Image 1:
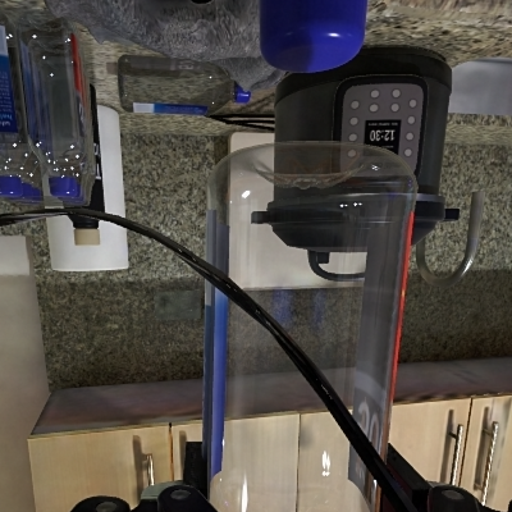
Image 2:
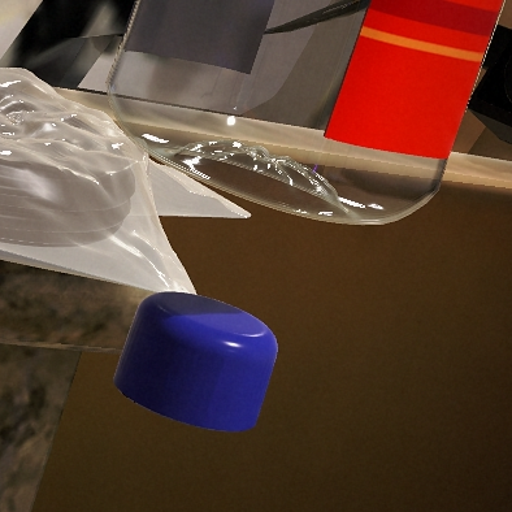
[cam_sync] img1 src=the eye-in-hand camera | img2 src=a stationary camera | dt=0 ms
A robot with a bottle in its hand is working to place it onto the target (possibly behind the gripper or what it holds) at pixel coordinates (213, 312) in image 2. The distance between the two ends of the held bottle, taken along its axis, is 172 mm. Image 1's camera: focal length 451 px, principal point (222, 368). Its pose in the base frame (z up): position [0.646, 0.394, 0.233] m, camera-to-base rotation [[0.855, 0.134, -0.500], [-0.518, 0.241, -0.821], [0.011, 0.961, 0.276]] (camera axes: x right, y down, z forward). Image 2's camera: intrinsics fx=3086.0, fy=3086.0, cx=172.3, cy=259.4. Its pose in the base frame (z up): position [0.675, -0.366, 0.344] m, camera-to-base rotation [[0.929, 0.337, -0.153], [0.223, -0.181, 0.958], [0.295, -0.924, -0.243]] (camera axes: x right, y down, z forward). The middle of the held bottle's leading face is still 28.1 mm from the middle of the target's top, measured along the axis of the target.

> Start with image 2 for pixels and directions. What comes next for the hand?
Tilt the bottle's tail end 5 degrees closer to the camera, pivoting on its leading end. Then guide it straight on.
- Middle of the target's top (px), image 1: (310, 59)
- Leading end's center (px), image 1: (306, 160)
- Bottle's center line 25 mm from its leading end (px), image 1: (301, 242)
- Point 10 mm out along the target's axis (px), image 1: (309, 97)
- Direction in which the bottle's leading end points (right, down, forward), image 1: [0.03, -0.98, -0.21]
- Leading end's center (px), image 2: (256, 186)
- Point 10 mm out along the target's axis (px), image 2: (227, 268)
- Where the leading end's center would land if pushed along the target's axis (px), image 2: (215, 312)
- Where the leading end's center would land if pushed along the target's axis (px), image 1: (310, 58)
